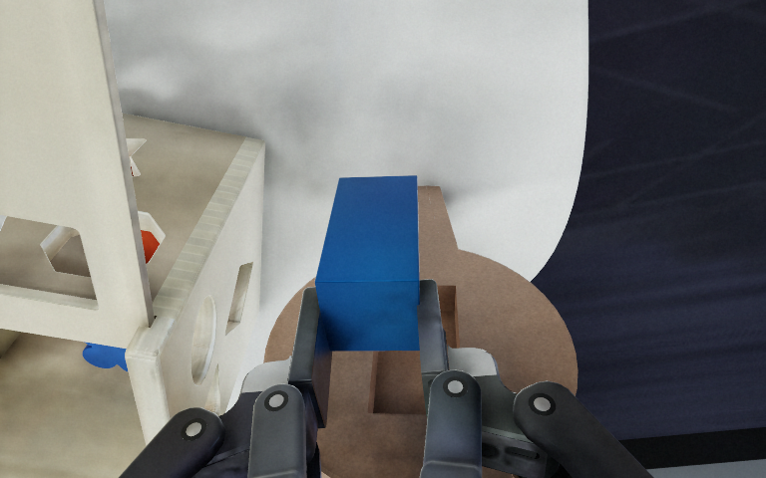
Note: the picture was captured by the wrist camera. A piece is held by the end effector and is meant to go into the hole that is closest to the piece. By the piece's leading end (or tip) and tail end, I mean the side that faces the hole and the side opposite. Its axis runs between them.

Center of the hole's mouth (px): [416, 341]
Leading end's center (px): [378, 288]
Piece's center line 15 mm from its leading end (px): [375, 255]
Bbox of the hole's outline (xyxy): [367, 285, 464, 415]
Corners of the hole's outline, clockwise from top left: [379, 285], [455, 285], [464, 415], [367, 413]
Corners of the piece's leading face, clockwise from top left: [346, 239], [418, 238], [420, 351], [327, 351]
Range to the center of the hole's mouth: 20.0 cm
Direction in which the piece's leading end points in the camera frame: [0.06, 0.80, 0.59]
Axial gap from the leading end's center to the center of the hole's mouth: 28 mm
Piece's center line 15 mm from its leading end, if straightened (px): [375, 256]
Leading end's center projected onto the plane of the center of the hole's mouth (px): [383, 339]

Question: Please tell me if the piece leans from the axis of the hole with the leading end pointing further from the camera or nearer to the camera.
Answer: Nearer

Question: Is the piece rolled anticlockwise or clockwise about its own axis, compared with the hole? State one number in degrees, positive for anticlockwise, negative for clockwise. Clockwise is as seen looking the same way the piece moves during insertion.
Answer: 1

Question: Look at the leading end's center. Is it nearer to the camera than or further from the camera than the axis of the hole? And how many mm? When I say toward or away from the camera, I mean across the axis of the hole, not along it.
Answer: 2 mm further

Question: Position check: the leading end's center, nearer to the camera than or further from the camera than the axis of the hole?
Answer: Further

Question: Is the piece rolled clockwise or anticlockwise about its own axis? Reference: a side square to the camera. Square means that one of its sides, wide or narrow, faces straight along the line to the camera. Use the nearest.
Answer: Clockwise
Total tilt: 3°
